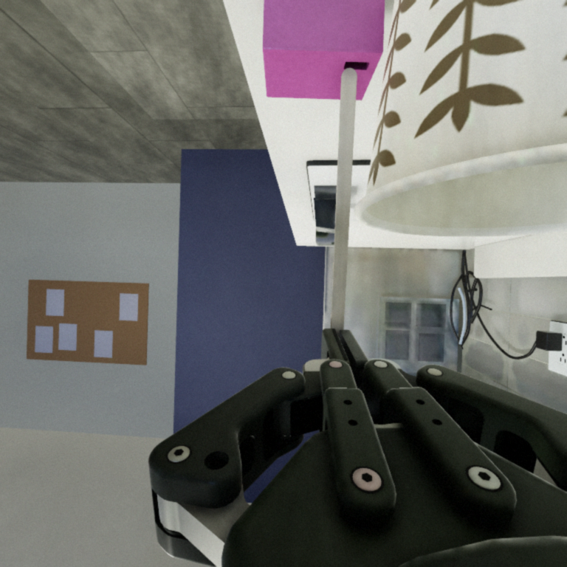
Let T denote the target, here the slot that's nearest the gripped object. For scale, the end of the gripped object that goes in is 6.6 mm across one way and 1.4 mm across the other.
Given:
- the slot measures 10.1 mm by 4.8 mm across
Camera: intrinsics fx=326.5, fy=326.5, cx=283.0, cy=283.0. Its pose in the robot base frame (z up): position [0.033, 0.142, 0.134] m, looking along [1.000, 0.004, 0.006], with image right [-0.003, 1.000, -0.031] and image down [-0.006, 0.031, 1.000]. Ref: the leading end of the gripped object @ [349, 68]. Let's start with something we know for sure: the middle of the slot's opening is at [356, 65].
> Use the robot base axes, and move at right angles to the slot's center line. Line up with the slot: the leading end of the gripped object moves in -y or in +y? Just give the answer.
+y
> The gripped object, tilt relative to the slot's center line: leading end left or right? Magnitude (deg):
Right, 1 deg
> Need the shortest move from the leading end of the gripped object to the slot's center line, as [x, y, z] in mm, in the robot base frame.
[0.4, 2.9, 0.0]
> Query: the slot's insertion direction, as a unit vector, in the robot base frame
[0.00, 0.00, -1.00]
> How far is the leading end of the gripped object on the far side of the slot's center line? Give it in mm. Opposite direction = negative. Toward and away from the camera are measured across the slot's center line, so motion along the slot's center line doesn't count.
-0.9
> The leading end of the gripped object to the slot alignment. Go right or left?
Right
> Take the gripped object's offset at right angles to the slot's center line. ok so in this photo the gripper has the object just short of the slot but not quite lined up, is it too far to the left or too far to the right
too far to the left
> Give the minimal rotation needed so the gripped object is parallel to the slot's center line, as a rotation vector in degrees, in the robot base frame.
[1, -14, 0]
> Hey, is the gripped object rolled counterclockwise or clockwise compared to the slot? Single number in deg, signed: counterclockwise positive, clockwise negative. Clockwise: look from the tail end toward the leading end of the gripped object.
-2
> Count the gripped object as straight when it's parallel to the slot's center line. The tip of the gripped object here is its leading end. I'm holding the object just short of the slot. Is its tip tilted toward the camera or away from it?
Toward the camera.
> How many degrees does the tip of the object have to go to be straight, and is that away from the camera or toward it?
14°, away from the camera
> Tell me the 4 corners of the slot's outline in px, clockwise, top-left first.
[345, 61], [369, 62], [366, 69], [343, 69]
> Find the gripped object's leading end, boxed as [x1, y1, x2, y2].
[342, 67, 356, 68]
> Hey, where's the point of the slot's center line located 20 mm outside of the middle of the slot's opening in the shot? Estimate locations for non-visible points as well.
[354, 113]
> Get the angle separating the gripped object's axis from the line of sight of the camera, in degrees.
71 deg
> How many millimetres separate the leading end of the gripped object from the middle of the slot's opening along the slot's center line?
1.3 mm
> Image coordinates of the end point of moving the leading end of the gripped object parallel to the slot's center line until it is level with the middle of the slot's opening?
[349, 65]
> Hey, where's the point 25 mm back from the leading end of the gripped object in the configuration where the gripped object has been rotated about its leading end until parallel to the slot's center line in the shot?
[347, 127]
